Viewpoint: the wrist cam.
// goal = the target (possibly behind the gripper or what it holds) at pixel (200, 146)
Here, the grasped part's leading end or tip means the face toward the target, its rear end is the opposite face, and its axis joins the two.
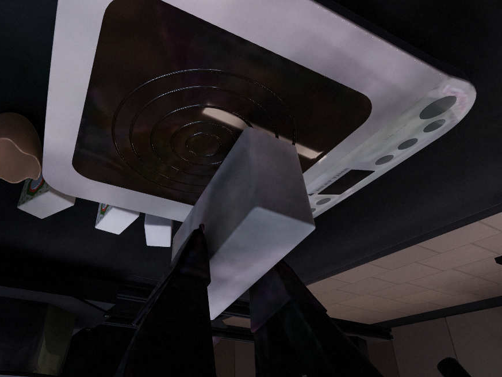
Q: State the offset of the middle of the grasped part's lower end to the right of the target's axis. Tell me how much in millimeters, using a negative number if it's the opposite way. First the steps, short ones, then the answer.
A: Leading end at (226, 198), target at (200, 146)
Gap along the axis ≈ 37.1 mm
Pushed straight on, it lands at (226, 129)
Its miss has a component of 25.1 px right
Scale that way ≈ 2.13 px/mm
Offset = 25.1 / 2.13 = 11.8 mm
Final answer: 11.8
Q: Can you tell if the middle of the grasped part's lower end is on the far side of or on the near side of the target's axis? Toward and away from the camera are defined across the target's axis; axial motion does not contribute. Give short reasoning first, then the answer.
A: Leading end at (226, 198), target at (200, 146)
Gap along the axis ≈ 37.1 mm
Pushed straight on, it lands at (226, 129)
Its miss has a component of 17.6 px to the near side
Scale that way ≈ 1.44 px/mm
Offset = 17.6 / 1.44 = 12.2 mm
Final answer: near side
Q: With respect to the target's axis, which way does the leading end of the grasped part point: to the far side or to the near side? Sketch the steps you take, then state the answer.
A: If it were straight, the grasped part would be seen about 58° from end-on
It's seen about 46° from end-on
Its rear end leans 58 - 46 = 12° to the near side, so its leading end points to the far side
Final answer: far side
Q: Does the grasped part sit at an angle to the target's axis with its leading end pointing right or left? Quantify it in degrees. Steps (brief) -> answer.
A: Leading end at (226, 198)
30 mm back along its center line: (228, 260)
If it were straight, that would be at (226, 268)
The difference has a component of 1.5 px right
At about 2.79 px/mm, that's 1.5 / 2.79 = 0.5 mm
Its rear end leans asin(0.5 / 30) = 1° that way, so its leading end points left
Final answer: left, 1 degree
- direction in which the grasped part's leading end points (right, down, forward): [0.00, -0.77, 0.64]
